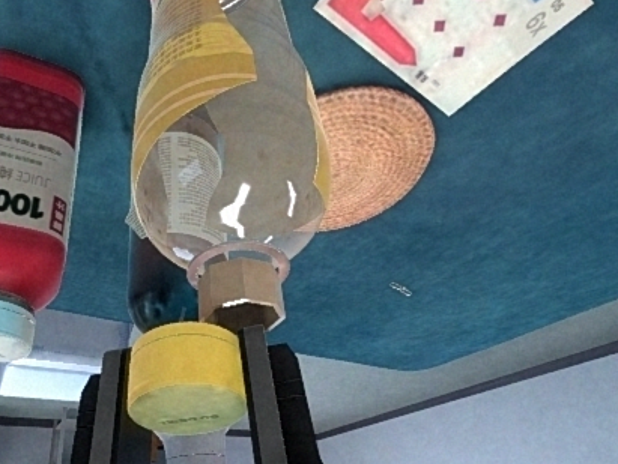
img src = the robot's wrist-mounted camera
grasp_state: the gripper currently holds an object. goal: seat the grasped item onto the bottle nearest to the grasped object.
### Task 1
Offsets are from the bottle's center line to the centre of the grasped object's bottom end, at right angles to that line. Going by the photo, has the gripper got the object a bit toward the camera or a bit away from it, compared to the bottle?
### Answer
A bit toward the camera, 3.2 mm.
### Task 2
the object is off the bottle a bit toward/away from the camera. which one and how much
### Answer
toward, 3.2 mm
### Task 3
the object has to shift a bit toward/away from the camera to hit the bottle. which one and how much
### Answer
away, 3.2 mm
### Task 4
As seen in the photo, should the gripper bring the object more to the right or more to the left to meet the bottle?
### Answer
It should bring it more to the right.
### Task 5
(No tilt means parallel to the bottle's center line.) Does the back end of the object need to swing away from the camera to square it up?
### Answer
Yes
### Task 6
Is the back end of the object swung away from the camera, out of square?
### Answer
No
